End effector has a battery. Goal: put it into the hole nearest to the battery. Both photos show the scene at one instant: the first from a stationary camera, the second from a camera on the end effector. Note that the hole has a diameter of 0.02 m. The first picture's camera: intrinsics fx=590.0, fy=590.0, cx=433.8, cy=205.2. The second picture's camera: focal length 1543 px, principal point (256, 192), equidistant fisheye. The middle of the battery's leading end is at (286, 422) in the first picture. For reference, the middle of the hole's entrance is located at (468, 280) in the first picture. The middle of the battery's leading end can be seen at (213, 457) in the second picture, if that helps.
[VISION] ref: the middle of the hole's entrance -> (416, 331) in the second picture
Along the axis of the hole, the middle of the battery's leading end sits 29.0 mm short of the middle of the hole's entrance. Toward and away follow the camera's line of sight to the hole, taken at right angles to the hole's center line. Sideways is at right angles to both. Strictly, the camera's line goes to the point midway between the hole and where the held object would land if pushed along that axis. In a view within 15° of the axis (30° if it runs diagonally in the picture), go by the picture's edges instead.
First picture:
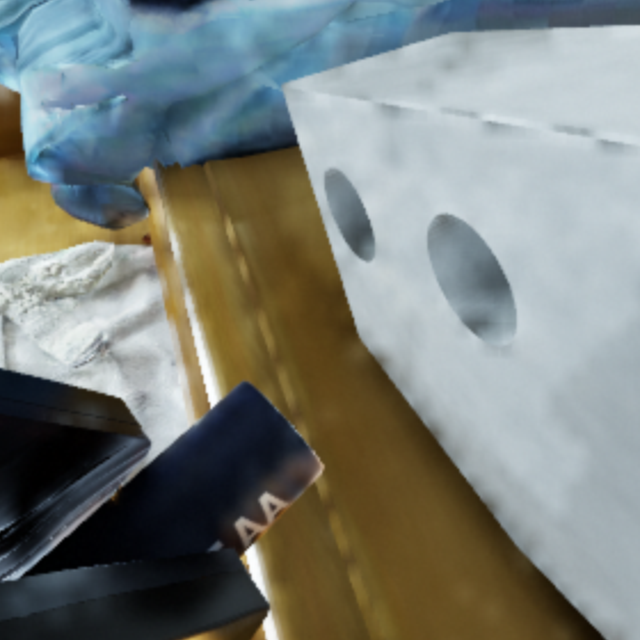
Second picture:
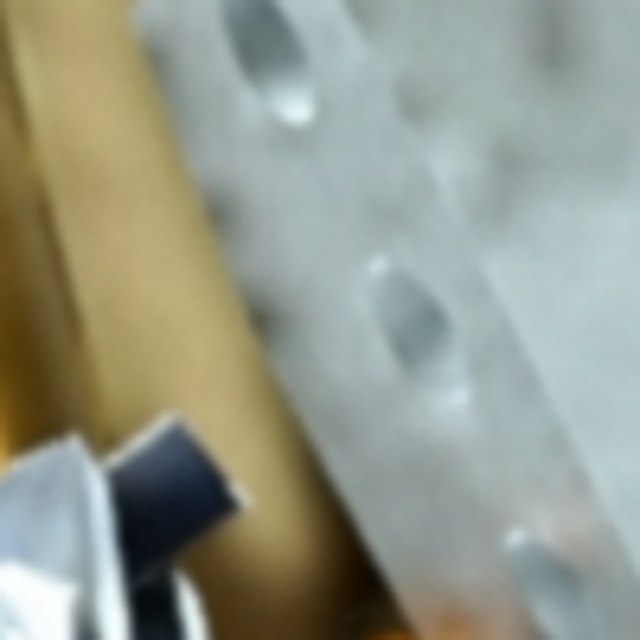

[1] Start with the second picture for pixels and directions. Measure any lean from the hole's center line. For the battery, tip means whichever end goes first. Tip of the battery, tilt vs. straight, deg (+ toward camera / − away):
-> 14°
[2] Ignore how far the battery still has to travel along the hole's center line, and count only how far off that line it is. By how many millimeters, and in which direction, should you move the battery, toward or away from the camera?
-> 5 mm toward the camera
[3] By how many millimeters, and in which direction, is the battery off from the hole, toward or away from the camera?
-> 5 mm away from the camera
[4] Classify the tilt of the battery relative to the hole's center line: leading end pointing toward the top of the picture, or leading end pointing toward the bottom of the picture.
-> up
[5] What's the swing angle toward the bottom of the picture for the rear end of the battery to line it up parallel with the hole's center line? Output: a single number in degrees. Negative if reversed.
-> -6
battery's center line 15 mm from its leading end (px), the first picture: (175, 529)
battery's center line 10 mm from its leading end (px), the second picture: (146, 507)
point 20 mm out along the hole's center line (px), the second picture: (283, 412)
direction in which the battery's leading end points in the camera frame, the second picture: [0.80, -0.59, 0.14]
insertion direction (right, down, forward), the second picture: [0.82, -0.45, 0.35]
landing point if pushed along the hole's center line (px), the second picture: (405, 341)
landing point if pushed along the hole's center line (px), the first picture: (478, 310)
